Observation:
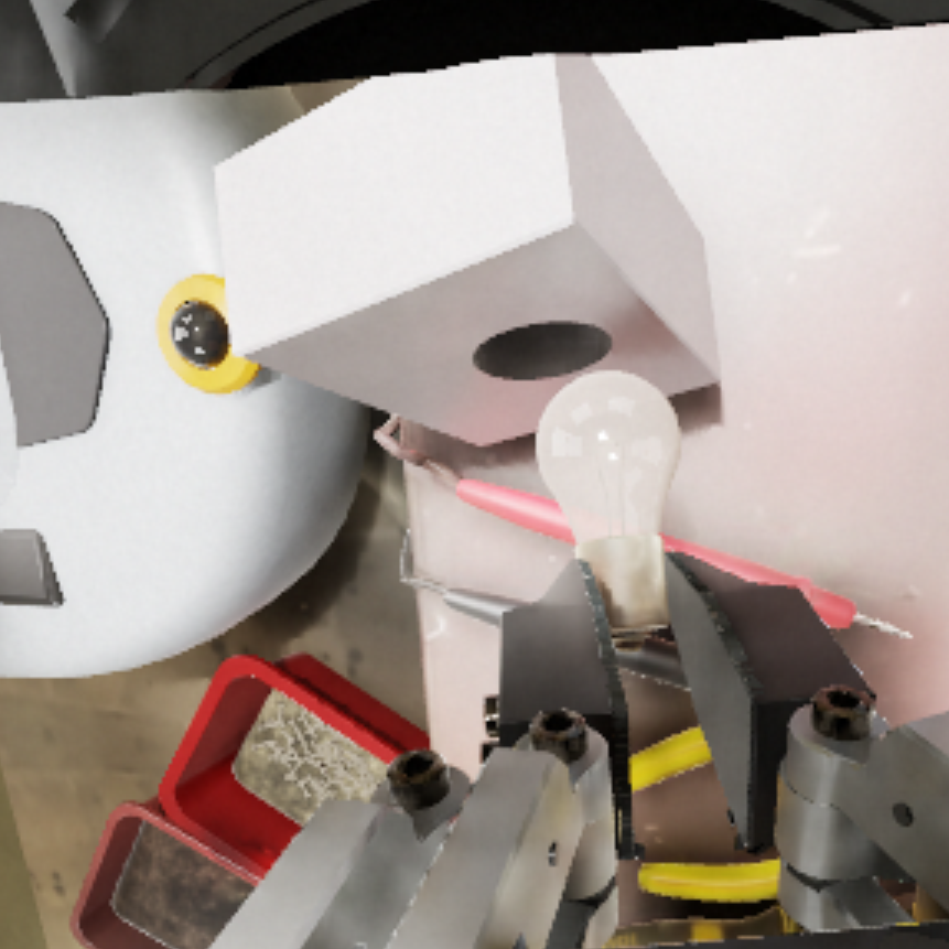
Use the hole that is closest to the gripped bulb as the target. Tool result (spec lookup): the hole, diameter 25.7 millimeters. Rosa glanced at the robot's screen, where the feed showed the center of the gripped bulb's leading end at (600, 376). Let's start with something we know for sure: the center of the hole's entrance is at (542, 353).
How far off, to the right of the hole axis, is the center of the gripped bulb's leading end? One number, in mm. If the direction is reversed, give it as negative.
9.8
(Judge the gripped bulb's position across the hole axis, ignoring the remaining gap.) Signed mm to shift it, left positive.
9.8 mm
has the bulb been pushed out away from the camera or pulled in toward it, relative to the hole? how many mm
pulled in toward the camera, 5.1 mm
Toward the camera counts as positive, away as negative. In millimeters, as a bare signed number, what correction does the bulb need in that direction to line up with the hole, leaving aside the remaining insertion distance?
-5.1
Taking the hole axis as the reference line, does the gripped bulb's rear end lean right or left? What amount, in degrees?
Left, 0.8 degrees
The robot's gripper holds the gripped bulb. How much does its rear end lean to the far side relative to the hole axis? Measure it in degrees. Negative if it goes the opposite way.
0.4
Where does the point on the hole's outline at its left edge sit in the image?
(473, 363)
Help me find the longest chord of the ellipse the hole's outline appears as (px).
141 px
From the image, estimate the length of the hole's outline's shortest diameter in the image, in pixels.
56 px
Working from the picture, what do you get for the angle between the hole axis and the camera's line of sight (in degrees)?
68.1 degrees
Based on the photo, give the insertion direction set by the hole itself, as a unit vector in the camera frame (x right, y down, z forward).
[-0.12, -0.99, 0.05]
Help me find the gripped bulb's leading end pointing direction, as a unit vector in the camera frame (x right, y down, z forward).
[-0.10, -0.99, 0.04]
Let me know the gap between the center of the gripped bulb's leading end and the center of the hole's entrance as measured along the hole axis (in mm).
7.6 mm
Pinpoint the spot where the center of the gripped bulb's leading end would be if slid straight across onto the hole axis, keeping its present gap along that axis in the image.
(547, 393)
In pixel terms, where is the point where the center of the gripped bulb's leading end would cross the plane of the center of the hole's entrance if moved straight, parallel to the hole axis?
(595, 334)
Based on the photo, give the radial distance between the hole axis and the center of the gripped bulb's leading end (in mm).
11.1 mm
